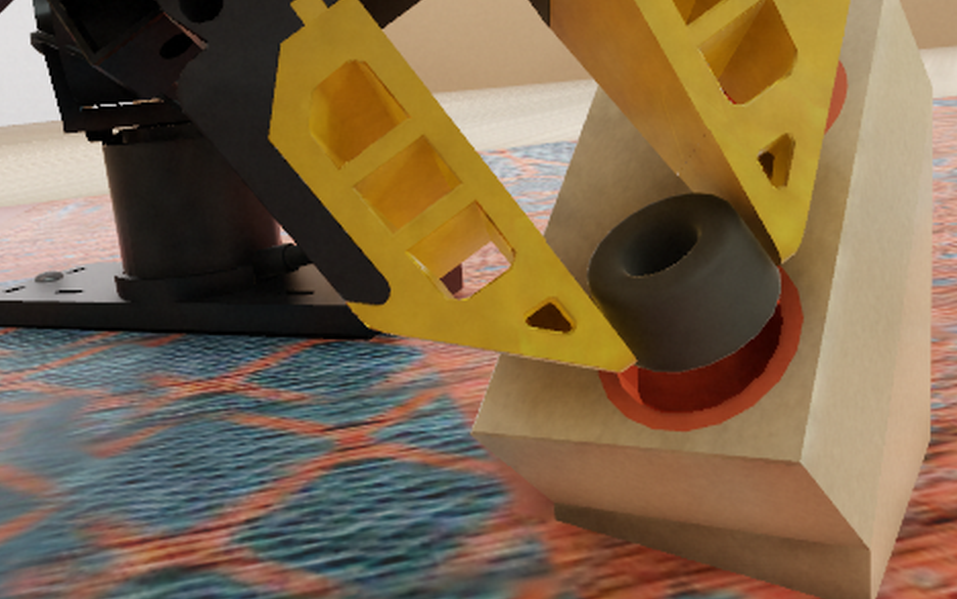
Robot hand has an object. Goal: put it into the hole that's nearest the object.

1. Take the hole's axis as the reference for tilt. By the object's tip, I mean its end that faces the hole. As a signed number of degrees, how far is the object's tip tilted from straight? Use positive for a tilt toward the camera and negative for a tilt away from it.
+11°

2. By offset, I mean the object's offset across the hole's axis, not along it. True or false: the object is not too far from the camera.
True

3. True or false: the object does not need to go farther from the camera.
False

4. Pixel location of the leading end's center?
(697, 311)

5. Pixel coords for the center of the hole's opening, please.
(693, 334)

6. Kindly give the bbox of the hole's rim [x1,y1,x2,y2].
[613, 261, 783, 413]

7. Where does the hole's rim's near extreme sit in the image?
(739, 393)

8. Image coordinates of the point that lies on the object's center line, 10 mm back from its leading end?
(668, 263)

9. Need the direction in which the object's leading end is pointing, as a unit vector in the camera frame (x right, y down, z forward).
[0.54, 0.72, 0.43]

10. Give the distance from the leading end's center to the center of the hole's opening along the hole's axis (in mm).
4.9

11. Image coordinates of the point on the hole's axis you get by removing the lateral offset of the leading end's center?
(679, 317)

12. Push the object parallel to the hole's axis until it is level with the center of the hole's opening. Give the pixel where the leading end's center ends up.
(711, 328)

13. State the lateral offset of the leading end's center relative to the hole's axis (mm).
2.8
